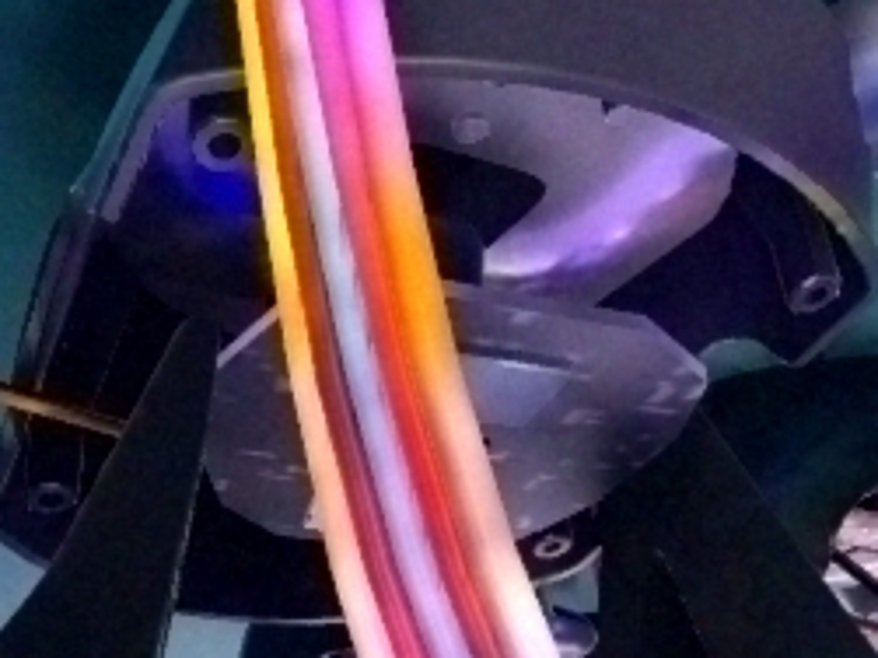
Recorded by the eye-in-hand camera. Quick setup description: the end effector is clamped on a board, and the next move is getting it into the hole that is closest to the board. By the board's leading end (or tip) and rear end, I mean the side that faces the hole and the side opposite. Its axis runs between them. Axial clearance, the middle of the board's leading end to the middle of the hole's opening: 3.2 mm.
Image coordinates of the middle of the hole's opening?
(427, 210)

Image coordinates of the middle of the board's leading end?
(428, 235)

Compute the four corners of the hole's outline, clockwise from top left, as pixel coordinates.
(388, 132), (563, 181), (458, 274), (297, 238)

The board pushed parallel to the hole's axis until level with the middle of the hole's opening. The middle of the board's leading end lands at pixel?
(426, 210)

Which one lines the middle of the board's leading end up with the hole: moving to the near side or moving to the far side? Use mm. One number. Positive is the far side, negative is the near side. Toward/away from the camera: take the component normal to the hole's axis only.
0.1

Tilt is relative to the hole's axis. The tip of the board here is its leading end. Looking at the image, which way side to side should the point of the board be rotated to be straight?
Left

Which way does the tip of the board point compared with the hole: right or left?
Right
